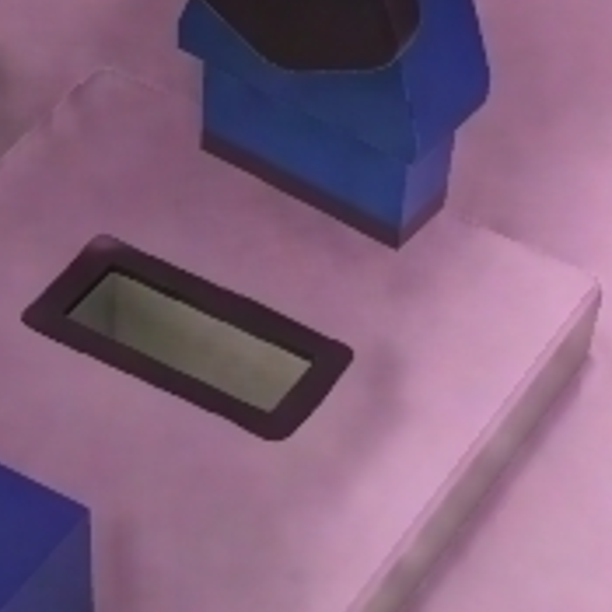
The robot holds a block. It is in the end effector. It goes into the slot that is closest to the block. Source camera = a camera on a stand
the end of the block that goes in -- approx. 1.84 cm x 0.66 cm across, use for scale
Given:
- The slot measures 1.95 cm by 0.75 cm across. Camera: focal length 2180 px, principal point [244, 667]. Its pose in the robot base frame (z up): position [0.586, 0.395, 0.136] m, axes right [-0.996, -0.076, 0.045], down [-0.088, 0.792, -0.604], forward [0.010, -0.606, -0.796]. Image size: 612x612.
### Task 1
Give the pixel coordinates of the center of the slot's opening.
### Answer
[188, 335]

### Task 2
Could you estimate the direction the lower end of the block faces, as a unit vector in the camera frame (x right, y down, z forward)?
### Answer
[-0.04, 0.60, 0.80]

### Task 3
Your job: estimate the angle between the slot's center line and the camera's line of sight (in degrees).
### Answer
46°

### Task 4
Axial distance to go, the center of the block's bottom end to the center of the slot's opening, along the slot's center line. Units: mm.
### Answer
11.5 mm

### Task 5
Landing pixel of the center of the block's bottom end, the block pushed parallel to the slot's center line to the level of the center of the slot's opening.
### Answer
[310, 288]

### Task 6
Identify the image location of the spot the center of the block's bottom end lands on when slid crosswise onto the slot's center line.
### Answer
[192, 223]

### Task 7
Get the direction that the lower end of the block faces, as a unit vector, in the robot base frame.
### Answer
[0.00, 0.00, -1.00]

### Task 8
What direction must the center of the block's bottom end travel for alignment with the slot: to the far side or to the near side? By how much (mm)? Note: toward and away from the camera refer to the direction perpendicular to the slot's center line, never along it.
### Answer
Near side, 6.2 mm

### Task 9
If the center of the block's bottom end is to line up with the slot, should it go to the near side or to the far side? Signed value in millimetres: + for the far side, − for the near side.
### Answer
-6.2

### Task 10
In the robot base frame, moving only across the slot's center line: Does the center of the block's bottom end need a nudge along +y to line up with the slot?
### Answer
Yes

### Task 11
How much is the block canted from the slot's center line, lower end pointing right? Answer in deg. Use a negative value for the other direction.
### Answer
0

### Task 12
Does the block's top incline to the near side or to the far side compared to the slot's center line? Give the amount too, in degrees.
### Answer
0°

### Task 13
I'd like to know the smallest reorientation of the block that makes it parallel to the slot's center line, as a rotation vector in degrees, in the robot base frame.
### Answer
[0, 0, 0]

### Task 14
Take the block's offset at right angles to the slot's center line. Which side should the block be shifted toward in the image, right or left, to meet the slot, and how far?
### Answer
Left, 9.5 mm

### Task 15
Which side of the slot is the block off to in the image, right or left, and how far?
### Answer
Right, 9.5 mm

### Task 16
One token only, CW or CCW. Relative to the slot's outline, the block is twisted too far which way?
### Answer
CW

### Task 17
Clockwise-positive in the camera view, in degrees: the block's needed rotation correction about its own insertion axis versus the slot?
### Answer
-5°
